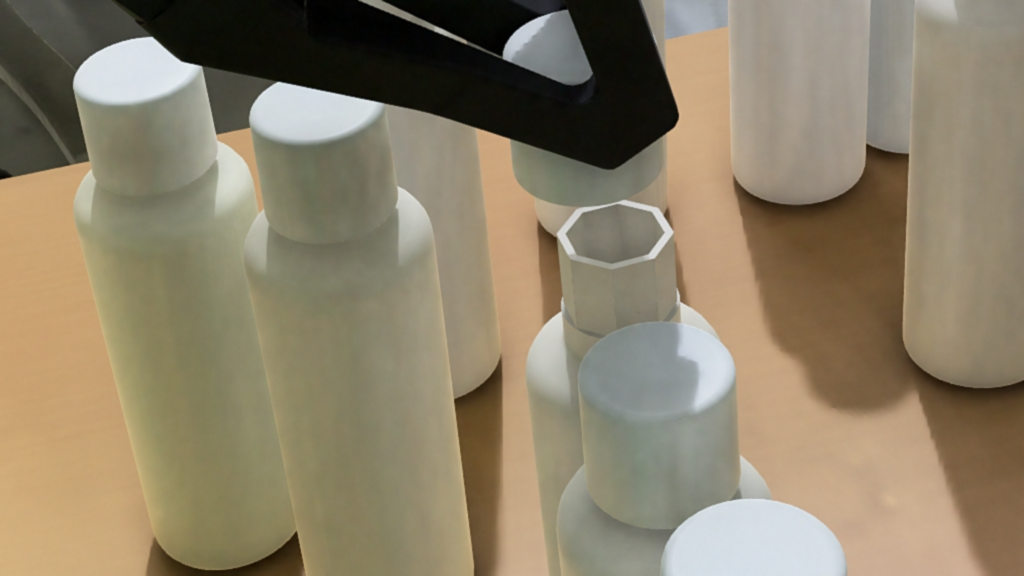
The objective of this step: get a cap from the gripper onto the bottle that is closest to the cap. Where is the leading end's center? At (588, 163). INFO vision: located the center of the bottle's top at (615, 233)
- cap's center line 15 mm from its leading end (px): (582, 87)
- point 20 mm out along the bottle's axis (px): (607, 136)
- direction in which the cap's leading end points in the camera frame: [0.09, 0.78, 0.62]
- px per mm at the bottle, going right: 5.8
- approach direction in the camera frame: [0.09, 0.78, 0.62]
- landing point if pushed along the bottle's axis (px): (595, 245)
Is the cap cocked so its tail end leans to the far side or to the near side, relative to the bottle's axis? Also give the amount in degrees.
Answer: 0.2° to the far side
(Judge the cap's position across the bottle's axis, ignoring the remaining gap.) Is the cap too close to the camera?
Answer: Yes.
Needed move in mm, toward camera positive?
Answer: -3.1 mm
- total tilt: 0.3°
